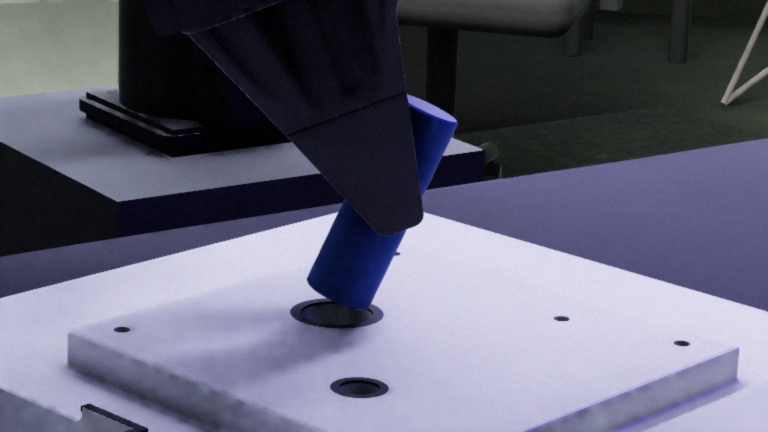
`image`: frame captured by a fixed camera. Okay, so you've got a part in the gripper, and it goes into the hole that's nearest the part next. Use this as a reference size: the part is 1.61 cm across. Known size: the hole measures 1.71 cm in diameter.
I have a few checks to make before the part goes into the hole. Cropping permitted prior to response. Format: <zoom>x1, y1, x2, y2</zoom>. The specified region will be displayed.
<zoom>180, 10, 540, 370</zoom>
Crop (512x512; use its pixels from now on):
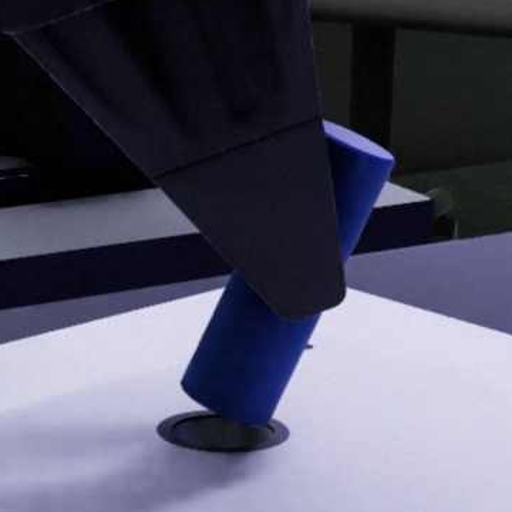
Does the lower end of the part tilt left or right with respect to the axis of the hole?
Left
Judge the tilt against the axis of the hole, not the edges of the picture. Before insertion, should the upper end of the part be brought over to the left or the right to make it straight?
left
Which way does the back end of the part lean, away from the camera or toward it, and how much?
Away from the camera, 3.4 degrees.
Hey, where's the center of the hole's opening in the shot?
(223, 430)
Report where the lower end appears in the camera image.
(223, 405)
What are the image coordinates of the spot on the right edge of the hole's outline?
(275, 432)
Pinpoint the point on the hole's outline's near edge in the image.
(222, 447)
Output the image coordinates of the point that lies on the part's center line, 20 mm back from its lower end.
(274, 297)
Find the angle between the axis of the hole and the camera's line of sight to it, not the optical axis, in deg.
71.3
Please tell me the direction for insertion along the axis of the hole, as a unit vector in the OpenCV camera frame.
[-0.04, 0.96, 0.28]
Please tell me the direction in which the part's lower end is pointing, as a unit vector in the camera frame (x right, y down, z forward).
[-0.43, 0.88, 0.20]
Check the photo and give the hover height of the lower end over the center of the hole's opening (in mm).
4.5
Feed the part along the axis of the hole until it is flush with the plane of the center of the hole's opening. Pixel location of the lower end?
(222, 430)
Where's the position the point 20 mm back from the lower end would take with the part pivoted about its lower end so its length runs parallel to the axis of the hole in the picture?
(227, 288)
